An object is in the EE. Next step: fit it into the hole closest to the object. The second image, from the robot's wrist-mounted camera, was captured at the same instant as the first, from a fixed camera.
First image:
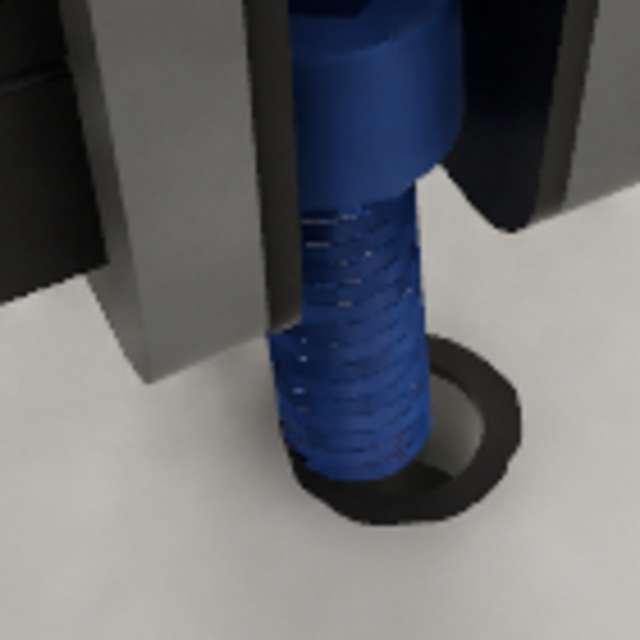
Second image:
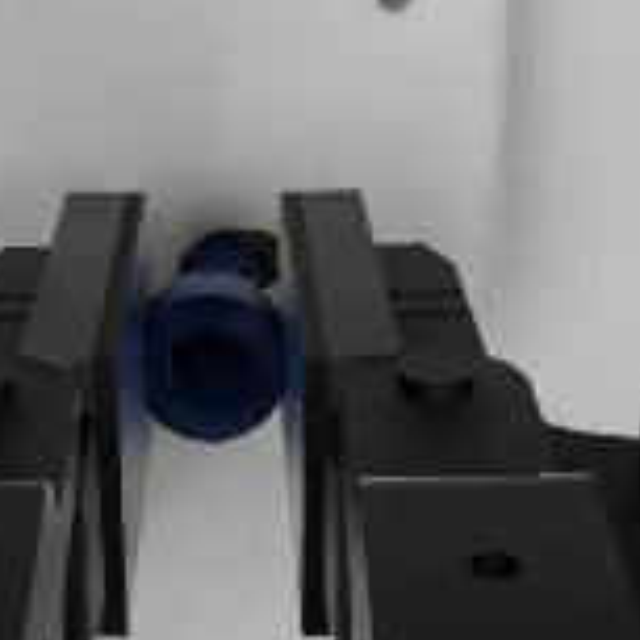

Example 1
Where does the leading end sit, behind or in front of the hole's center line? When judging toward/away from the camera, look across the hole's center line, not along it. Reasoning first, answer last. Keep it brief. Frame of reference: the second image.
The second image: leading end at (217, 284), hole at (241, 290)
The first image: leading end at (356, 421), hole at (401, 423)
Let g be the gap along the axis, d the offset away from the second image's camera, and s the offset to the right in the second image
s ≈ -2.3 mm
In the second image it looks -0.5 mm out along the axis: 0.36 g + 0.93 d + 0.02 s = -0.5
In the first image it looks 0.1 mm out along the axis: 0.58 g - 0.74 d + 0.34 s = 0.1
Solving: g = 0.6 mm, d = -0.7 mm
So: in front
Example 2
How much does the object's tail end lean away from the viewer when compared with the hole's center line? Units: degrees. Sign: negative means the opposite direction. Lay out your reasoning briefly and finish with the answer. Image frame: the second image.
Leading end at (217, 284)
20 mm back along its center line: (214, 342)
If it were straight, that would be at (211, 366)
The difference has a component of 23.2 px toward the viewer
At about 10.78 px/mm, that's 23.2 / 10.78 = 2.2 mm
Its tail end leans asin(2.2 / 20) = 6° that way, so its leading end points away from the viewer
So: -6
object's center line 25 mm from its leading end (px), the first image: (322, 36)
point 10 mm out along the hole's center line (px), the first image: (400, 305)
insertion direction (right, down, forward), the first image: [-0.01, 0.73, 0.68]
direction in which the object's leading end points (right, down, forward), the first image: [0.03, 0.79, 0.61]
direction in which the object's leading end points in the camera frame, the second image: [0.00, -0.07, 1.00]
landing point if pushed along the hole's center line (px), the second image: (217, 281)
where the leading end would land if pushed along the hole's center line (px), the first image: (356, 428)
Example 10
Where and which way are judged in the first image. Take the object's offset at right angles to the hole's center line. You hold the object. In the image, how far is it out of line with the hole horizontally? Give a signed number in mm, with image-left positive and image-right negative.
+2.4 mm
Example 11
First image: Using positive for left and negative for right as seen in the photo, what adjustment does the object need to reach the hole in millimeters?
-2.4 mm
